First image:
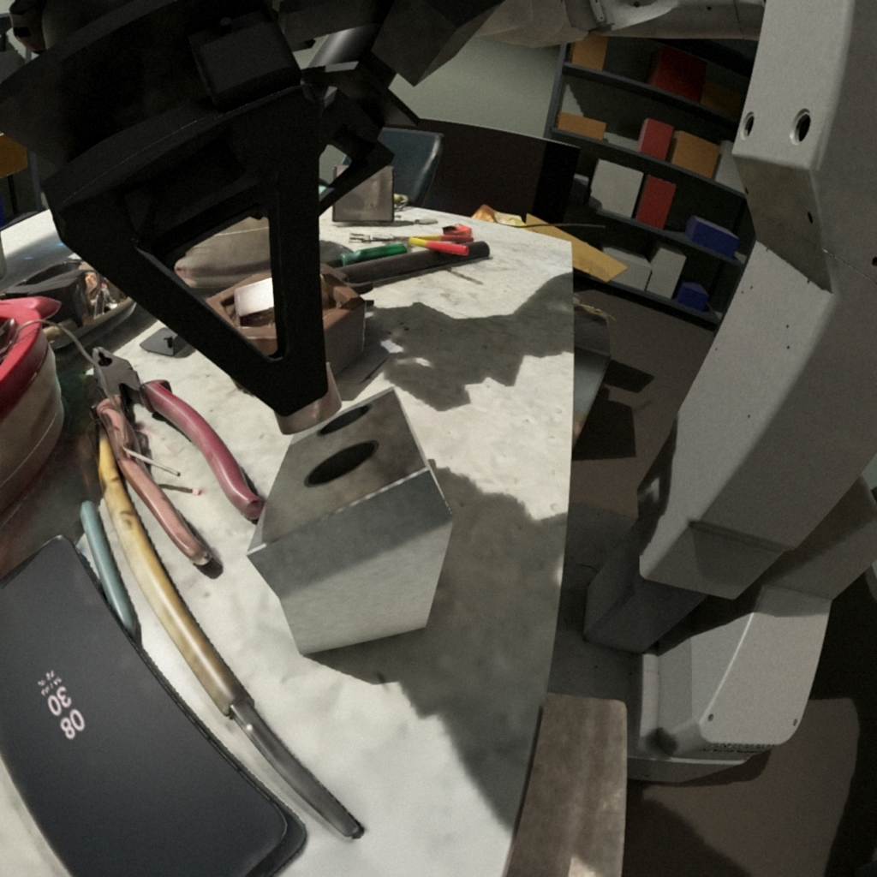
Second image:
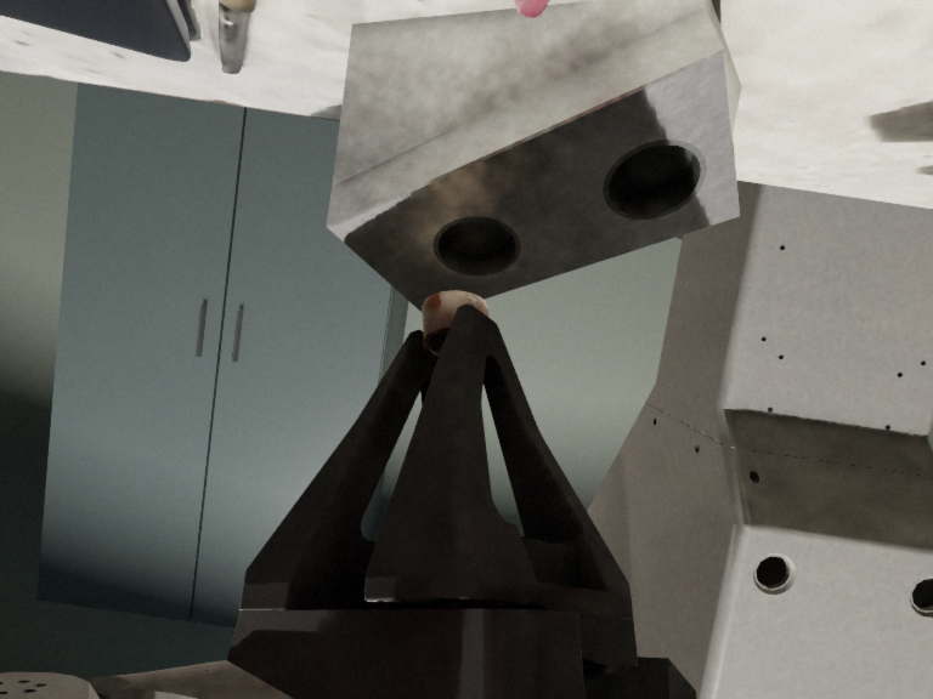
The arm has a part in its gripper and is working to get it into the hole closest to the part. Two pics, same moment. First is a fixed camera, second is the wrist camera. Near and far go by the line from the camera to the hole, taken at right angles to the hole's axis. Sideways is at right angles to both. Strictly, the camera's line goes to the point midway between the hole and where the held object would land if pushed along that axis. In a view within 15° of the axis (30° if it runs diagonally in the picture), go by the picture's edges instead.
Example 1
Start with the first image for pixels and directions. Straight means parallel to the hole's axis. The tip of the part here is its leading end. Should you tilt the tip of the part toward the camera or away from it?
toward
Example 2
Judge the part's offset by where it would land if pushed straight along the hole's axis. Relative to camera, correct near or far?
Far
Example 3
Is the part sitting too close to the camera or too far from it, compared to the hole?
Too close
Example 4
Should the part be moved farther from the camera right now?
Yes
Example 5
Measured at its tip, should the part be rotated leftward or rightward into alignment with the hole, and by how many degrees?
Rightward, 3°
